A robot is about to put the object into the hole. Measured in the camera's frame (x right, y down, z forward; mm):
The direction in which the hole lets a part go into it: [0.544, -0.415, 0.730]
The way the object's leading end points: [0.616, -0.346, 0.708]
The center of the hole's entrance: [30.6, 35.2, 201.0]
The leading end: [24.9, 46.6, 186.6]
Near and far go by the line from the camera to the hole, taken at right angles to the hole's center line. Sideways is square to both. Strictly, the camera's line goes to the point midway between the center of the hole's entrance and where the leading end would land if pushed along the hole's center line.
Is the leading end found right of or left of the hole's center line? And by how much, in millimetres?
Right, 5.7 mm
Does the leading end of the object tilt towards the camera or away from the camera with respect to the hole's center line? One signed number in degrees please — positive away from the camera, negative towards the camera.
0.5
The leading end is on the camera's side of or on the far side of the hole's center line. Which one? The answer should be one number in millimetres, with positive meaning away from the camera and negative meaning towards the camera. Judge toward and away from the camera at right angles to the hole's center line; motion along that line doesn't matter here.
0.6
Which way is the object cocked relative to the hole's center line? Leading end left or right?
Right
